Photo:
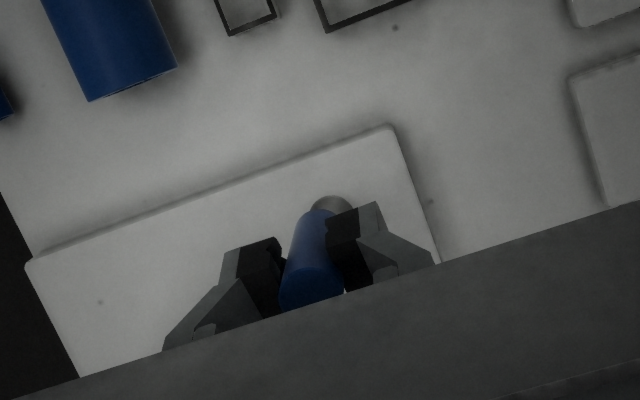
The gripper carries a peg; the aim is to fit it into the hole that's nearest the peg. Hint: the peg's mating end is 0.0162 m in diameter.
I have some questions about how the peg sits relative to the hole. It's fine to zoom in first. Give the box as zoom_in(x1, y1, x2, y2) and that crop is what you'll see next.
zoom_in(180, 150, 410, 380)
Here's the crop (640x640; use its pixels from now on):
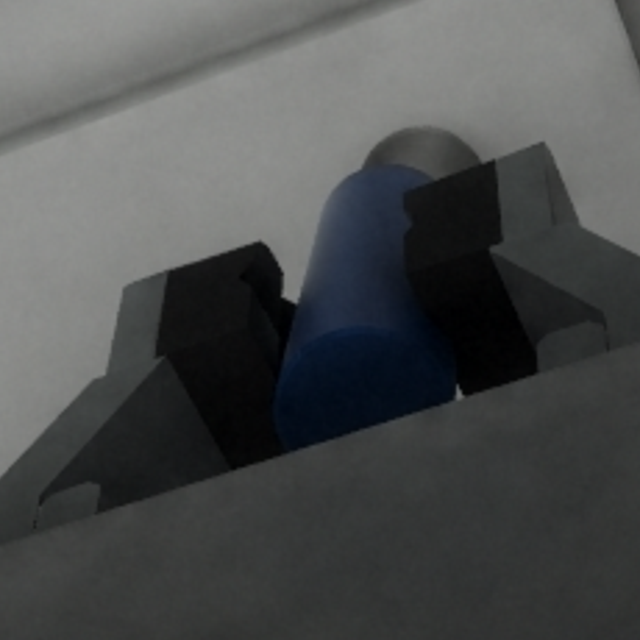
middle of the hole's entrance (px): (423, 188)
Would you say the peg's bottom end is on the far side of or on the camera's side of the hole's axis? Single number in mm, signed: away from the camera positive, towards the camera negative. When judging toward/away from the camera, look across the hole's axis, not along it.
-5
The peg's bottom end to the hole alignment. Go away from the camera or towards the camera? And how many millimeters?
away, 5 mm
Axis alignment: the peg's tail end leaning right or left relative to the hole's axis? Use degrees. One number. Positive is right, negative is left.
0
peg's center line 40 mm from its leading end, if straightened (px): (369, 361)
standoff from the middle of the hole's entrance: 35 mm
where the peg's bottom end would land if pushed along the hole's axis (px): (402, 149)
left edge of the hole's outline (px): (359, 180)
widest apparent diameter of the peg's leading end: 143 px
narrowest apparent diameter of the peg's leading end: 134 px
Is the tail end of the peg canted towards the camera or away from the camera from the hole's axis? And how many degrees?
away, 1°
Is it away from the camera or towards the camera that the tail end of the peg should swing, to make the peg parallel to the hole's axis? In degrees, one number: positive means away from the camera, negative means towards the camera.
-1
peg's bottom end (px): (390, 230)
